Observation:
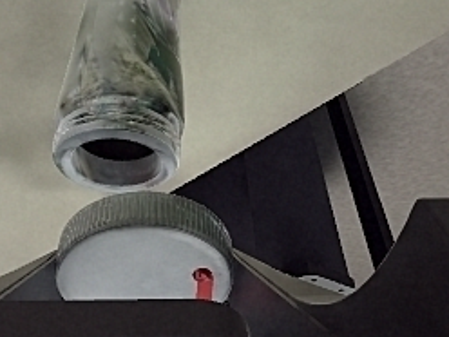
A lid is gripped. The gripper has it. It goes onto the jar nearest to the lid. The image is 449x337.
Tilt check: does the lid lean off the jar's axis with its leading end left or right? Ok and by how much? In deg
Left, 0.3°
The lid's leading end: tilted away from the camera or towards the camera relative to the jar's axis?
Away
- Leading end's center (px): [145, 247]
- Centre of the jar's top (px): [116, 163]
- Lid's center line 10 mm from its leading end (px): [144, 281]
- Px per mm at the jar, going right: 2.8
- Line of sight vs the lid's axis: 56.8°
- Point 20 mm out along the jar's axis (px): [109, 221]
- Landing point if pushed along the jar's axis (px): [149, 162]
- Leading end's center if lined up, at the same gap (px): [106, 248]
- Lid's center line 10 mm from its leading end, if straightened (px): [143, 284]
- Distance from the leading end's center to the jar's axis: 12 mm
